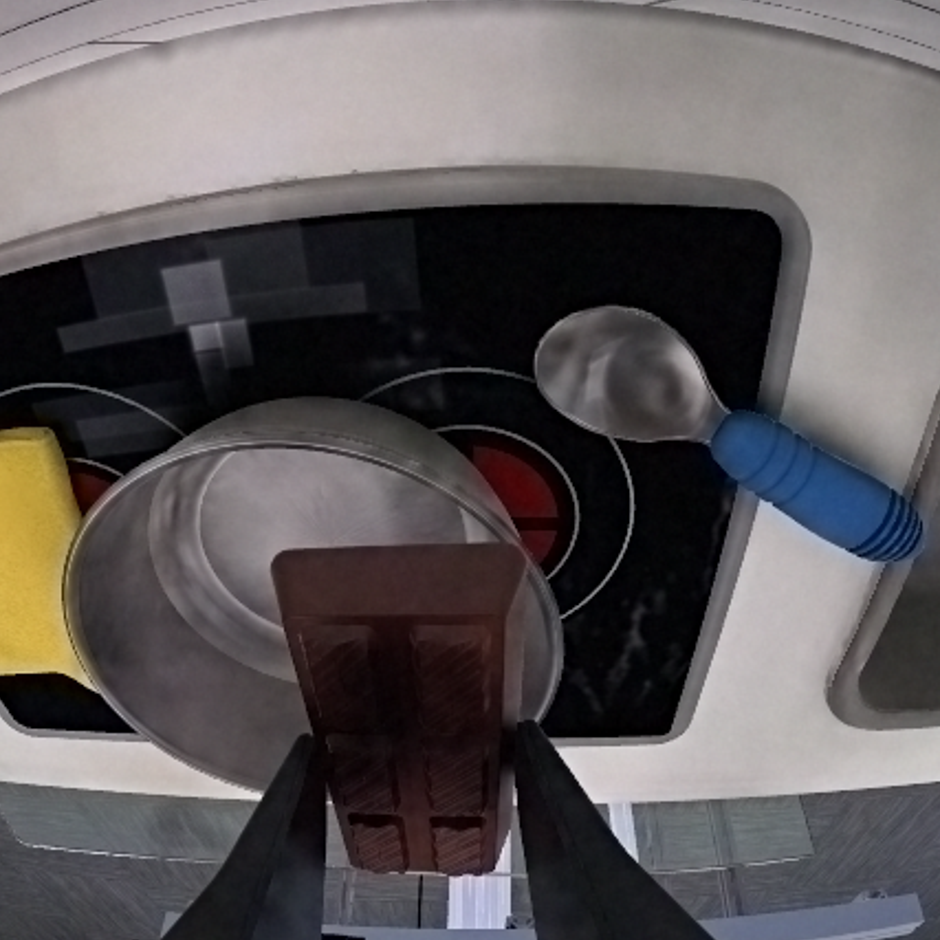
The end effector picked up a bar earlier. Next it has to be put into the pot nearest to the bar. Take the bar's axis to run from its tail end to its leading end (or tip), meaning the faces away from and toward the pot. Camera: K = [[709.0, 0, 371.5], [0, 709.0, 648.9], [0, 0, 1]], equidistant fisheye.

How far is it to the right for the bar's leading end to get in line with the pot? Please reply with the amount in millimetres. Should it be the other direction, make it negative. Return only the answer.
-22
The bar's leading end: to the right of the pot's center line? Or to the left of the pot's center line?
right
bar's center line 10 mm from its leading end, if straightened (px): (411, 766)
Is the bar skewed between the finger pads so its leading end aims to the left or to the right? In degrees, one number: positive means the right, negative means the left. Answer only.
5
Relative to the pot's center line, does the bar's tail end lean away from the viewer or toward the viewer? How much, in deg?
toward, 1 deg
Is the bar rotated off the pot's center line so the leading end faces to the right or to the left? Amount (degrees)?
0 deg
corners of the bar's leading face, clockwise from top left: (267, 548), (527, 539), (510, 826), (342, 824)
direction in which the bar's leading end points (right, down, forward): [0.09, -0.71, 0.70]
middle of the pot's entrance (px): (304, 668)
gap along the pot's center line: 34 mm
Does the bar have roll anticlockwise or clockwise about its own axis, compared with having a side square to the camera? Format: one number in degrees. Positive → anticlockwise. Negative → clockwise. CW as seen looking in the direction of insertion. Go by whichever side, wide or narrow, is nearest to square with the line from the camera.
7
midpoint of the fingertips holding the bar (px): (410, 738)
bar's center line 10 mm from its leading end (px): (410, 765)
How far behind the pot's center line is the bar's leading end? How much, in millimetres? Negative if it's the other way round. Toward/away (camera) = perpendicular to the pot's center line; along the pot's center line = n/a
-31
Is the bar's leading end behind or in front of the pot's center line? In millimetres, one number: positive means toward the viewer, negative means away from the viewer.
31
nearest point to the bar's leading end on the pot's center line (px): (278, 794)
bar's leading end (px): (414, 716)
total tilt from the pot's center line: 1 deg
